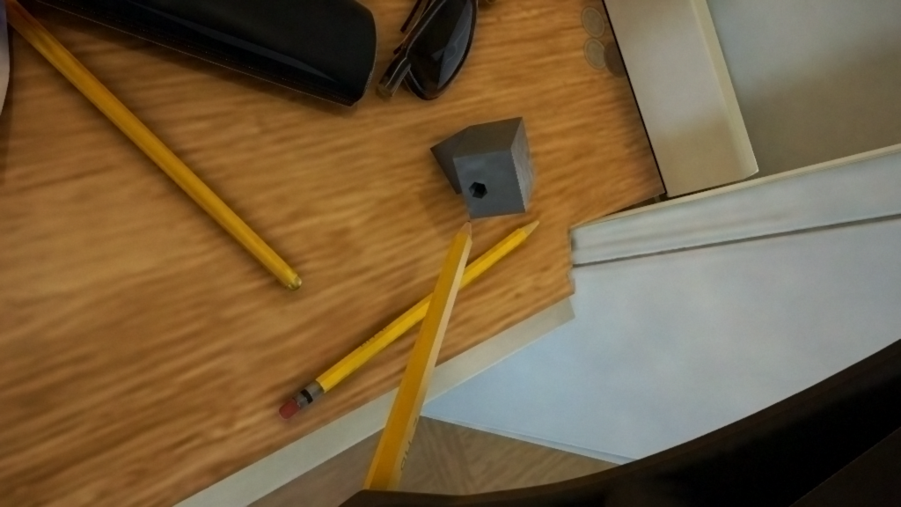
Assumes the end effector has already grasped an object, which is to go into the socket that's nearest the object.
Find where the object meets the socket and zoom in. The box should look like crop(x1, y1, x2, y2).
crop(410, 160, 520, 270)
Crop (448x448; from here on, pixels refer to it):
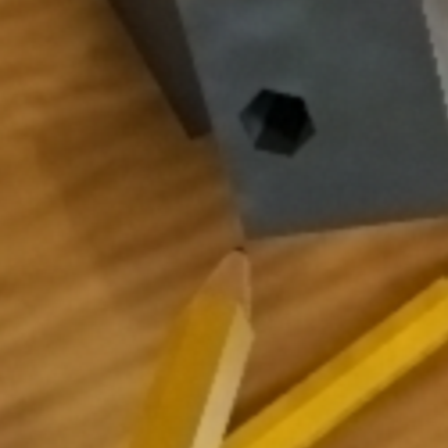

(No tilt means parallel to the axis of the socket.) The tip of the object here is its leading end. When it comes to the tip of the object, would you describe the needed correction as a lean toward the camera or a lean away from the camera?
Toward

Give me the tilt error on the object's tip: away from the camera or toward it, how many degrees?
Away from the camera, 3°

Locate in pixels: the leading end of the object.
[240, 250]

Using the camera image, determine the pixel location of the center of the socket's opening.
[277, 123]

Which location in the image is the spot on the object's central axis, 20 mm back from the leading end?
[204, 357]

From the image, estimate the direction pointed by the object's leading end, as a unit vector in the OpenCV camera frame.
[0.19, -0.54, 0.82]

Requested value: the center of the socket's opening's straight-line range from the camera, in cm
26.1 cm

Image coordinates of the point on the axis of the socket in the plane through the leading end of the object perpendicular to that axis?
[225, 246]

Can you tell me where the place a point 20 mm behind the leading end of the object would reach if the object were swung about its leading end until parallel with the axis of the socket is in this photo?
[194, 362]

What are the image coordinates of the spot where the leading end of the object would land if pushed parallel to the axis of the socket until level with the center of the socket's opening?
[290, 127]
